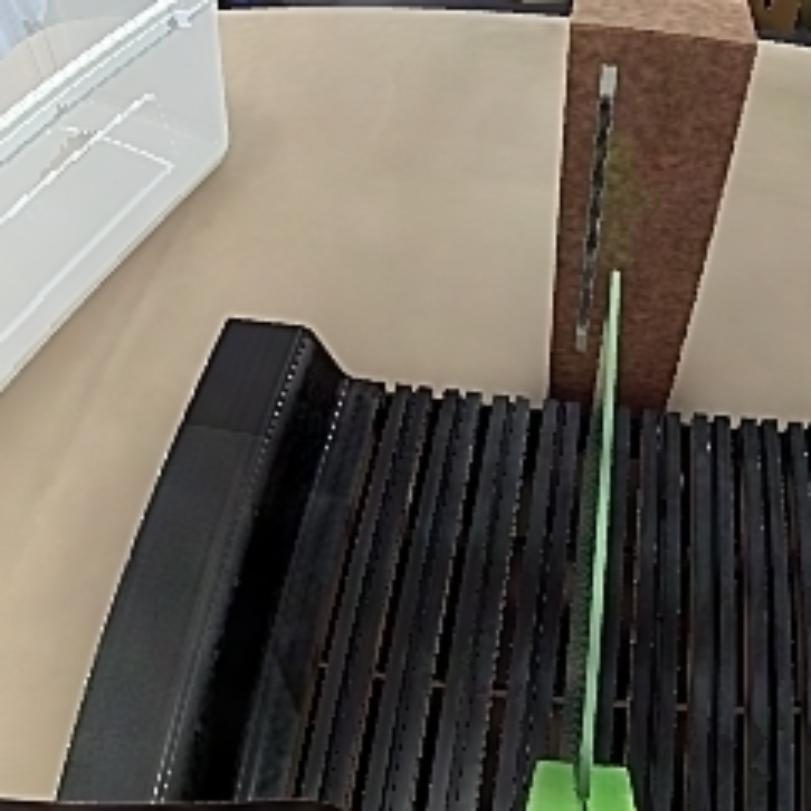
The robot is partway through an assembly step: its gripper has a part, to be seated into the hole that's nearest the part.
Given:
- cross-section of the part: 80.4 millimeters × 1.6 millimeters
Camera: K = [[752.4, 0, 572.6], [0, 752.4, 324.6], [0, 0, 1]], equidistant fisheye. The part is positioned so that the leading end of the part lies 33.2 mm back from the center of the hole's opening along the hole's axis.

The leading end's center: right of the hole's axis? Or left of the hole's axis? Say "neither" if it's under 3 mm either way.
right

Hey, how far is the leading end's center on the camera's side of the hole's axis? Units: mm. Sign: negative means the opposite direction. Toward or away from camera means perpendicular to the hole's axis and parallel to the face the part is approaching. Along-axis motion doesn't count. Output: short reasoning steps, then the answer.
Leading end at (598, 390), hole at (592, 231)
Gap along the axis ≈ 33.2 mm
Pushed straight in, it lands at (605, 292)
Its miss has a component of 59.8 px away from the camera
Scale that way ≈ 2.7 px/mm
Offset = 59.8 / 2.7 = 22.1 mm
Answer: -22.1

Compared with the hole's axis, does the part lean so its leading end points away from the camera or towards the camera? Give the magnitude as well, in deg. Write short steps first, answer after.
If it were straight, the part would be seen about 54° from end-on
It's seen about 51° from end-on
Its back end leans 54 - 51 = 3° towards the camera, so its leading end points away from the camera
Answer: away, 3°
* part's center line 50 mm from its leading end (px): (584, 576)
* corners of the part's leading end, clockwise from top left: (612, 270), (619, 270), (587, 476), (582, 476)
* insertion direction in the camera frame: [0.08, -0.76, 0.65]
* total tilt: 3°
